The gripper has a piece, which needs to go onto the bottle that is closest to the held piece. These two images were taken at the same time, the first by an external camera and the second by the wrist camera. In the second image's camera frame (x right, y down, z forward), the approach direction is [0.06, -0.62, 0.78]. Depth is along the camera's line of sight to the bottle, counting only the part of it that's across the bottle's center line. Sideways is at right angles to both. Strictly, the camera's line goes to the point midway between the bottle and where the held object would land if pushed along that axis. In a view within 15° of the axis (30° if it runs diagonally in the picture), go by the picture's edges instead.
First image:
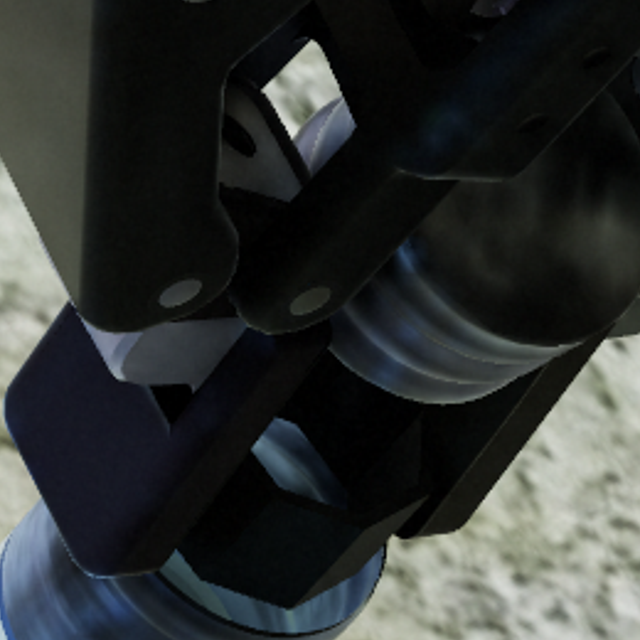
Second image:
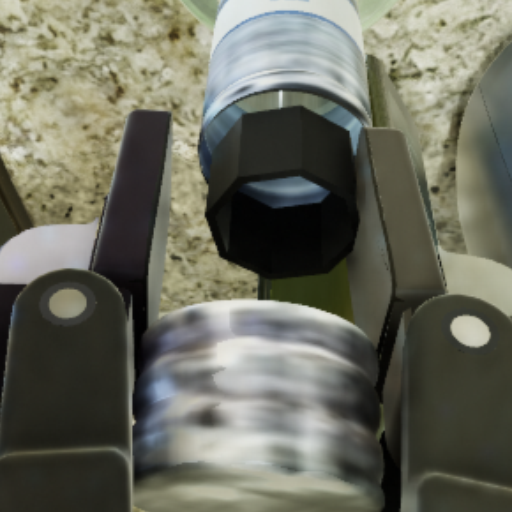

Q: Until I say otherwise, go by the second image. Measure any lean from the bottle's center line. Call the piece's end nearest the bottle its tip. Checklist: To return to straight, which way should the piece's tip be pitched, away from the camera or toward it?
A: The tip should be pitched 13° away from the camera.
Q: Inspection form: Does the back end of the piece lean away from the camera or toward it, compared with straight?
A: The back end leans 13° away from the camera.
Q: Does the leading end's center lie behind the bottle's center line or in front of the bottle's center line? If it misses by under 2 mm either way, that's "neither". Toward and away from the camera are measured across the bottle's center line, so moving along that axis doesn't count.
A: in front
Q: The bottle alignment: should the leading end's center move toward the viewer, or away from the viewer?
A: away
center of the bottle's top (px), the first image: [325, 413]
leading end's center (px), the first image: [408, 248]
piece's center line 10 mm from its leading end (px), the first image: [471, 212]
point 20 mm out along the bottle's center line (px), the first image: [428, 298]
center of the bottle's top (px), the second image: [285, 227]
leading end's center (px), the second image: [257, 350]
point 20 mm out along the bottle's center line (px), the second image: [283, 336]
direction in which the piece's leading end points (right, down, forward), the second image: [0.06, -0.79, 0.62]
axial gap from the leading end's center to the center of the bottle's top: 24.5 mm
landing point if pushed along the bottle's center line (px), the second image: [263, 212]
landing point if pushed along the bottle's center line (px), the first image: [283, 390]
